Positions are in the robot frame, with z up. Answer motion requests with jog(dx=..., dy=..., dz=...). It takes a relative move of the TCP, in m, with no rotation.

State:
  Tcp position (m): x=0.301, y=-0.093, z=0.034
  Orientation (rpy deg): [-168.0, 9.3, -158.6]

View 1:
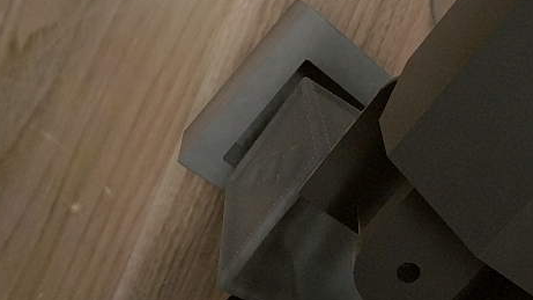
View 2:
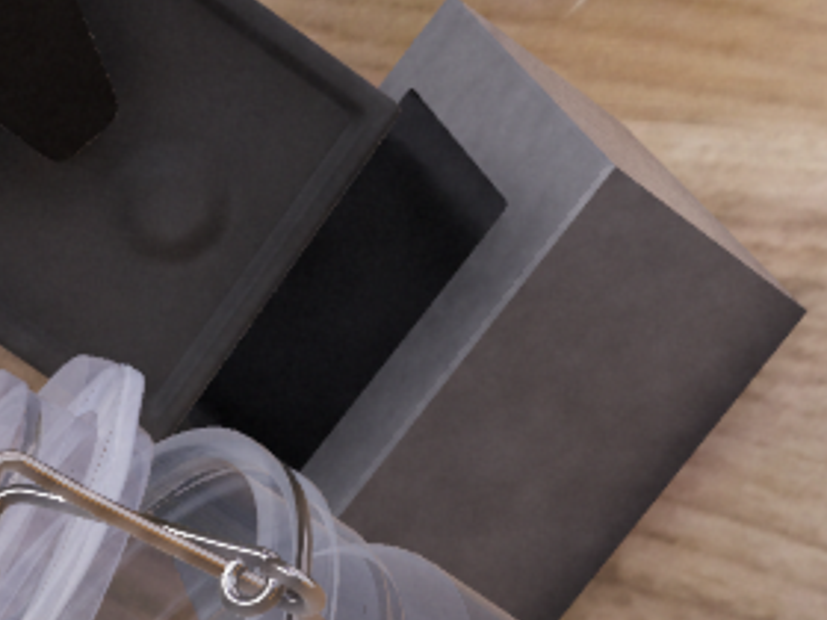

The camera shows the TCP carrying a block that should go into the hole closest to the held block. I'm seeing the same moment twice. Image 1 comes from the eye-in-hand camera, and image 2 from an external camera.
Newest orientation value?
[-168.0, 9.3, -158.6]

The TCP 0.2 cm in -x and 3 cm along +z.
jog(dx=-0.002, dy=0.000, dz=0.030)

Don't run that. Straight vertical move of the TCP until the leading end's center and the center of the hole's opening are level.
jog(dx=0.000, dy=0.000, dz=-0.013)
